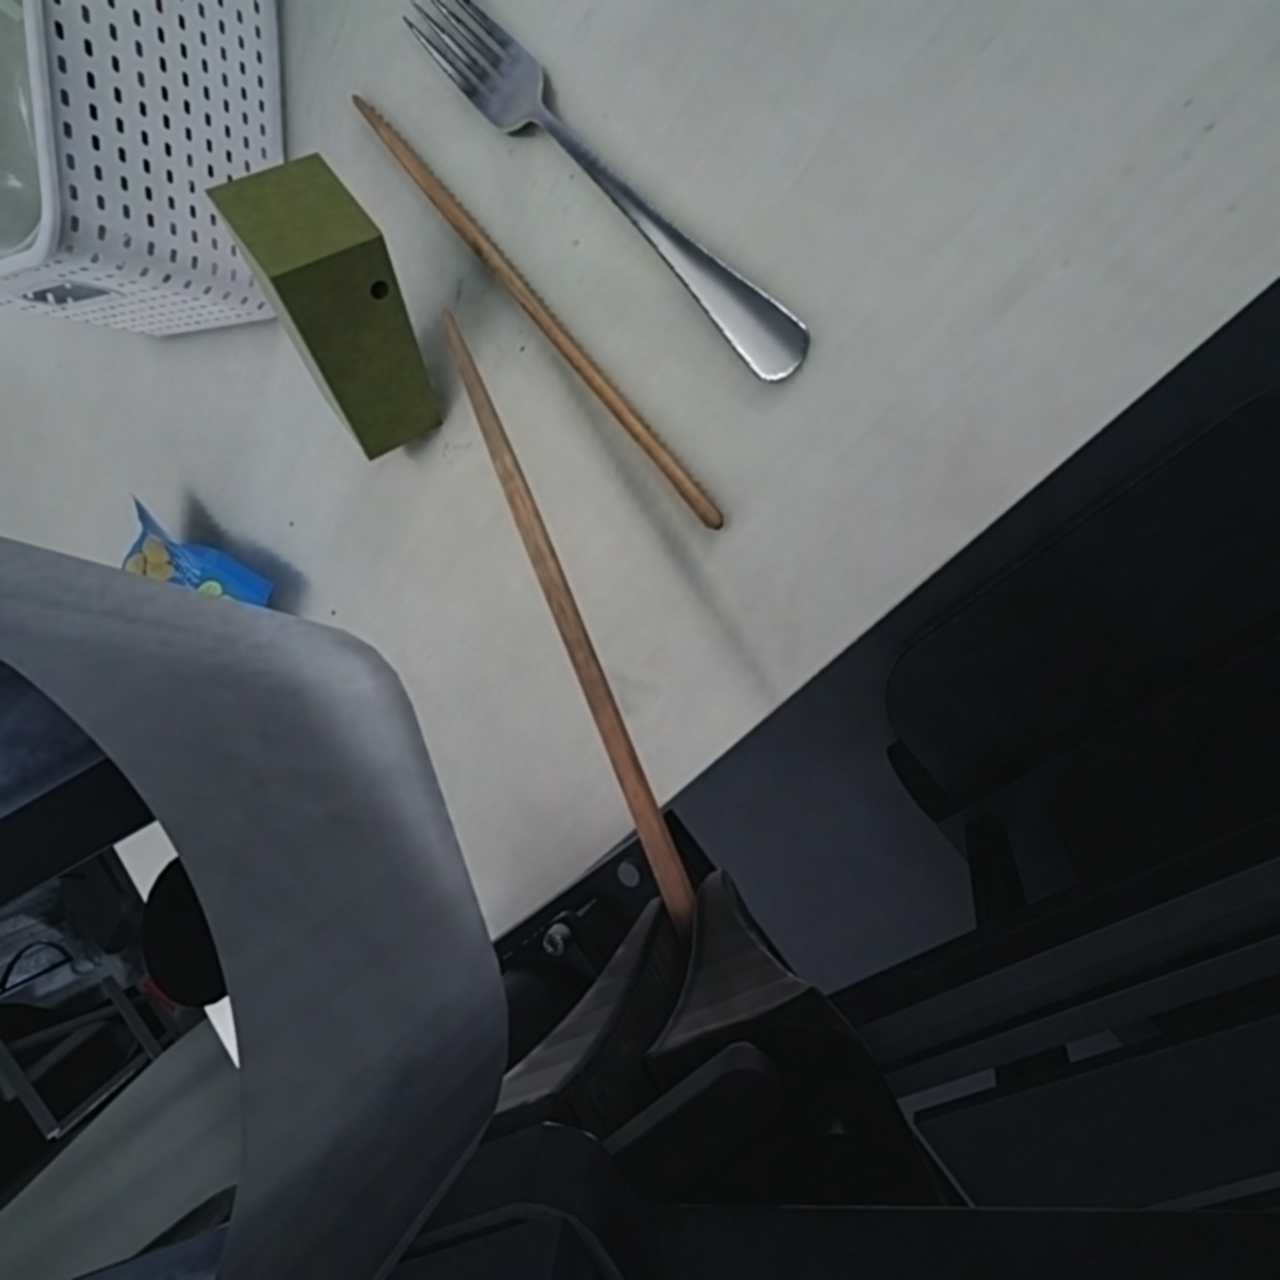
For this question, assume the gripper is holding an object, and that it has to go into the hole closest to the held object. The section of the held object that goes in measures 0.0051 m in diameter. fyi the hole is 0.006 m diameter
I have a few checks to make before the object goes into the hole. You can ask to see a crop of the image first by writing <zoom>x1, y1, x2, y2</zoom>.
<zoom>330, 220, 510, 400</zoom>
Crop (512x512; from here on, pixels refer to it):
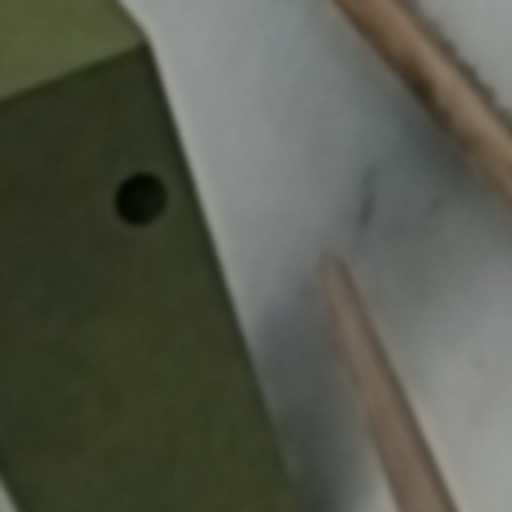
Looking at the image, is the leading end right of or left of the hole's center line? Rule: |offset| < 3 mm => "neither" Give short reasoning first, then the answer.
Leading end at (324, 254), hole at (141, 199)
Gap along the axis ≈ 17.5 mm
Pushed straight in, it lands at (240, 150)
Its miss has a component of 108.6 px right
Scale that way ≈ 8.94 px/mm
Offset = 108.6 / 8.94 = 12.1 mm
=> right
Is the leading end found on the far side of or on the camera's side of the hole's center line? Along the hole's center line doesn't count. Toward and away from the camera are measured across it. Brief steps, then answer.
Leading end at (324, 254), hole at (141, 199)
Gap along the axis ≈ 17.5 mm
Pushed straight in, it lands at (240, 150)
Its miss has a component of 27.6 px away from the camera
Scale that way ≈ 8.21 px/mm
Offset = 27.6 / 8.21 = 3.4 mm
=> far side
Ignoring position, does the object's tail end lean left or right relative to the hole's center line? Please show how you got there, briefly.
Leading end at (324, 254)
30 mm back along its center line: (403, 451)
If it were straight, that would be at (475, 441)
The difference has a component of 63.2 px left
At about 9.42 px/mm, that's 63.2 / 9.42 = 6.7 mm
Its tail end leans asin(6.7 / 30) = 13° that way, so its leading end points right
=> left
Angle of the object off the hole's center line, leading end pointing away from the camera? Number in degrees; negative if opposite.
9
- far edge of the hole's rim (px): (157, 219)
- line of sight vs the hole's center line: 42°
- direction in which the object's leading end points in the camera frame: [-0.38, -0.87, 0.31]
